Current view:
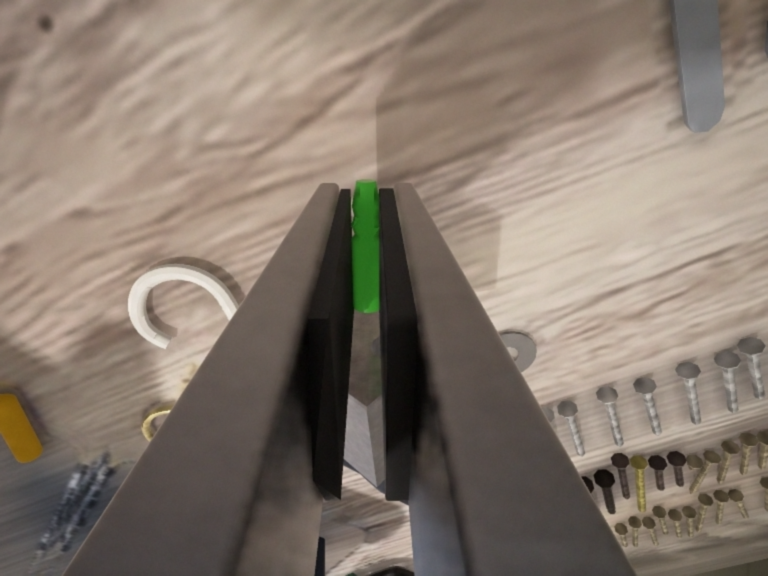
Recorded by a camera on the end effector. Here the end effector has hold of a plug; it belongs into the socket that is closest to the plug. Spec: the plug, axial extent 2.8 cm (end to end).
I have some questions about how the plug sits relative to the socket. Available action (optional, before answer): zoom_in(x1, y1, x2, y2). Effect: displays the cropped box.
zoom_in(230, 190, 480, 440)
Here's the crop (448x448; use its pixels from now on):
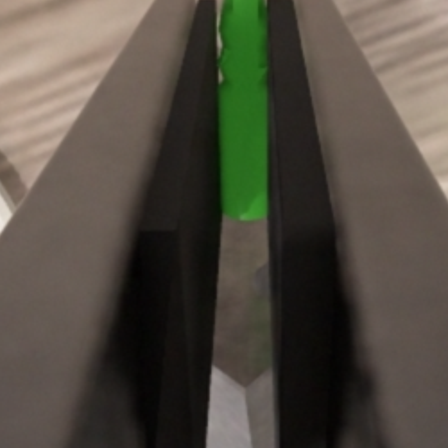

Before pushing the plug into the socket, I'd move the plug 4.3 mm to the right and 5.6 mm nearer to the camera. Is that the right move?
No. Swing the plug's tail end 5 deg to the left and 9 deg nearer to the camera, pivoting on its leading end. Then make that move, and guide it straight in.

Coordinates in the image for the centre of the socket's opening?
(288, 279)

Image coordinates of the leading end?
(247, 208)

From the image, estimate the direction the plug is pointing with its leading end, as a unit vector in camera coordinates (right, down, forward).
[0.00, 0.91, 0.41]

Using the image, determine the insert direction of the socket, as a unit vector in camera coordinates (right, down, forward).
[0.07, 0.84, 0.54]

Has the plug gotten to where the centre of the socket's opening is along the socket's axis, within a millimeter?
No

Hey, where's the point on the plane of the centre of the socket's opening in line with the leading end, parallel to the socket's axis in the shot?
(252, 255)

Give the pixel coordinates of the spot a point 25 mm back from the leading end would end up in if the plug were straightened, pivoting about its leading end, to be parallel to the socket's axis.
(226, 21)
